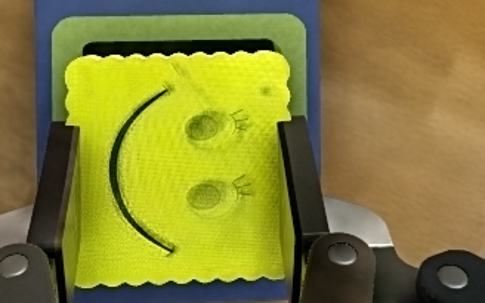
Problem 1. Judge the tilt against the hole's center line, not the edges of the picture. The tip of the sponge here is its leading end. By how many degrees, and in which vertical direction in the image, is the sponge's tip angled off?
4.7° down
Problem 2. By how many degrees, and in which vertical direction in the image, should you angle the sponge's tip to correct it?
4.7° up
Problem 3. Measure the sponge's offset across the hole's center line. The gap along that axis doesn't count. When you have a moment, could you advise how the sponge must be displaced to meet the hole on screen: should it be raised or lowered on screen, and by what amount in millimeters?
Raised, 2.2 mm
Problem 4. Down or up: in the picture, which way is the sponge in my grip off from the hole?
down
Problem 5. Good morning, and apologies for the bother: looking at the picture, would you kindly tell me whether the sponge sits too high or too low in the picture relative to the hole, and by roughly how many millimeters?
Too low, by 2.2 mm
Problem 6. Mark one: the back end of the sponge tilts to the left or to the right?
left
